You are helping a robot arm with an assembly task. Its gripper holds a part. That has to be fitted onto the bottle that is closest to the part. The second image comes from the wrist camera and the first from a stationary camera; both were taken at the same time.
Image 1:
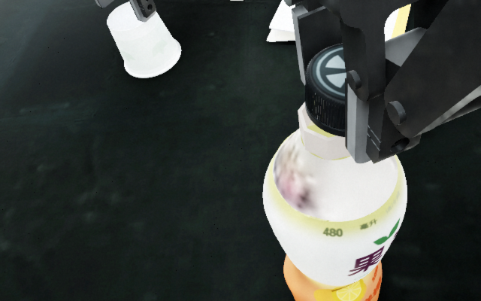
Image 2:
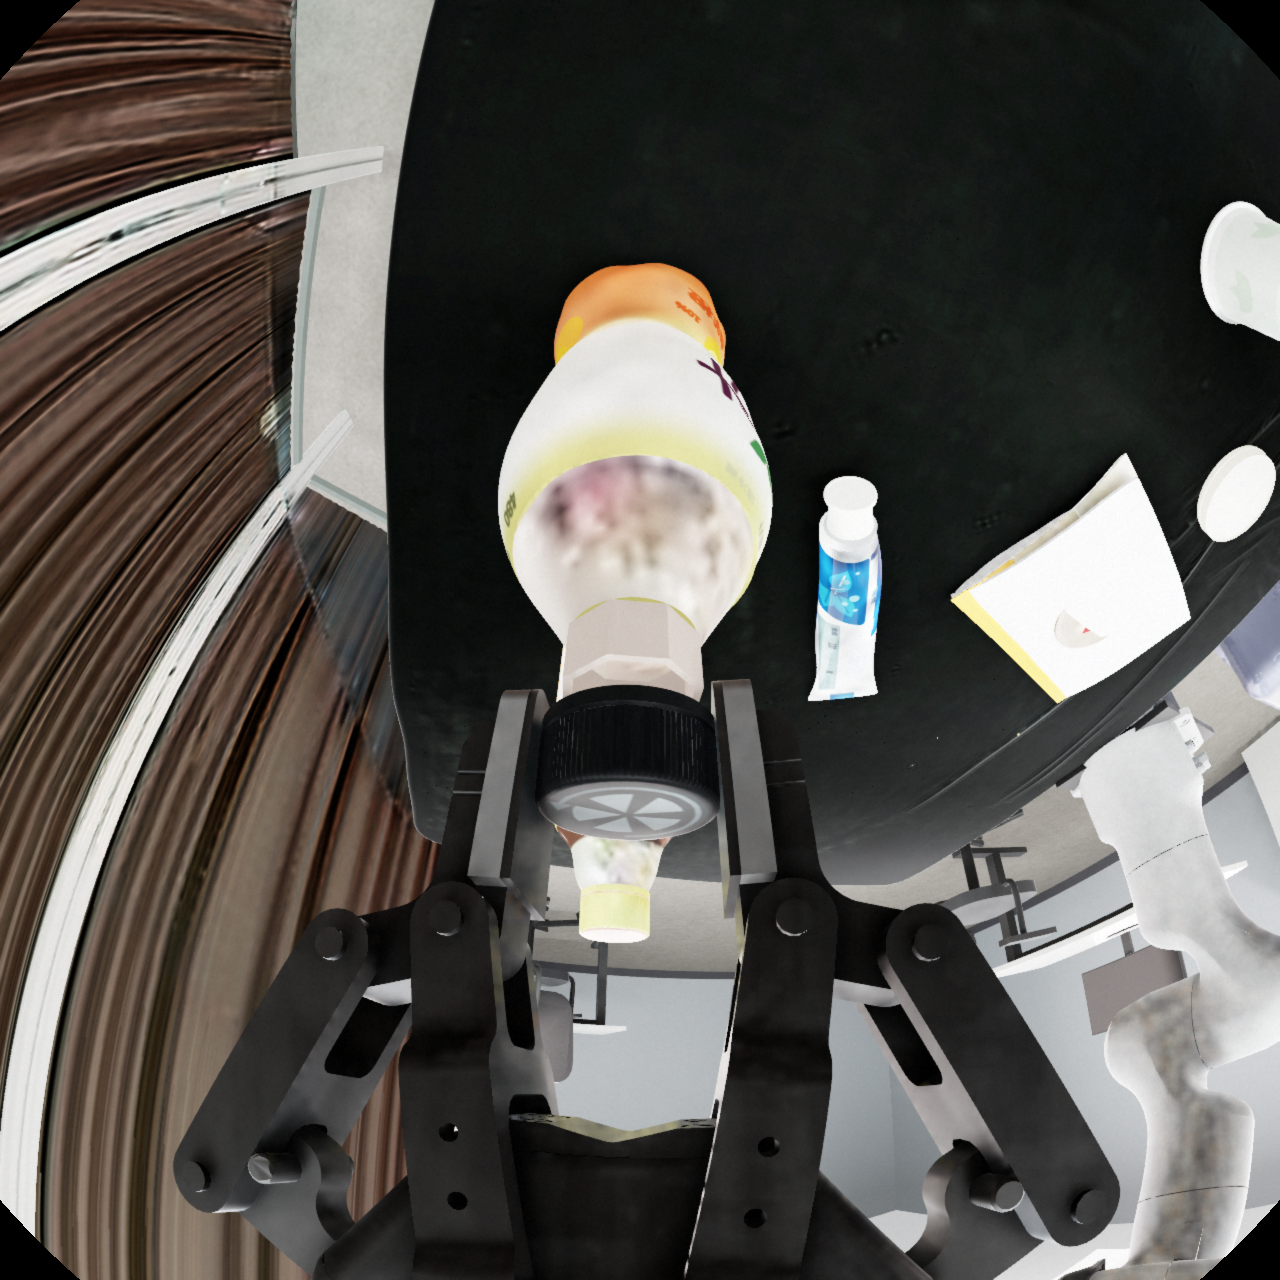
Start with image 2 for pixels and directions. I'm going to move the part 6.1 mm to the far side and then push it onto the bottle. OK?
No. That move goes the wrong way. Tilt the part's back end 4.2° to the near side, pivoting on its leading end. Move the part 6.1 mm to the near side. Then guide it straight on.

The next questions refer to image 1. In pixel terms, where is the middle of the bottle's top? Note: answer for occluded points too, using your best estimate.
(332, 112)

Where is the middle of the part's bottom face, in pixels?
(348, 103)

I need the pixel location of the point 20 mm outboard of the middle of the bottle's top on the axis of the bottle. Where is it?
(332, 73)

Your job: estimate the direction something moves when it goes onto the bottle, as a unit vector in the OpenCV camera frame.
[0.19, 0.57, 0.80]

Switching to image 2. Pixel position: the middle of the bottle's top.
(631, 700)

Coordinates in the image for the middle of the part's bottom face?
(629, 731)

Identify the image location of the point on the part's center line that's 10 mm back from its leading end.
(628, 781)

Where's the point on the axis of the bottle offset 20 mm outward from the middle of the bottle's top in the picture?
(628, 803)

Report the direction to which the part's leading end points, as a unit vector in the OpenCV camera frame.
[0.01, -0.80, 0.61]

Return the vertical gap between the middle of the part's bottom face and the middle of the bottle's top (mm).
2.6

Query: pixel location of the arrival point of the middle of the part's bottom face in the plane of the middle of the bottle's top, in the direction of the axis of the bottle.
(629, 719)

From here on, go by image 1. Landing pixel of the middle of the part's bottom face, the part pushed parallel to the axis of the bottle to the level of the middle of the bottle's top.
(348, 108)

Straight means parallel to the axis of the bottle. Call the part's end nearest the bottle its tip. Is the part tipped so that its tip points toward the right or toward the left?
Its tip points toward the left.

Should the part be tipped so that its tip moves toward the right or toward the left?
Its tip should move toward the right.

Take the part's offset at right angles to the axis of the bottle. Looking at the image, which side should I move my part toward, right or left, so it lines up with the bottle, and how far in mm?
Left, 5.7 mm

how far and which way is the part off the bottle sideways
5.7 mm right

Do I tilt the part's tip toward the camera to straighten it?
No.

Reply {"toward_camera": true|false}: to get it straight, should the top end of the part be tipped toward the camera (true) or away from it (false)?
{"toward_camera": true}
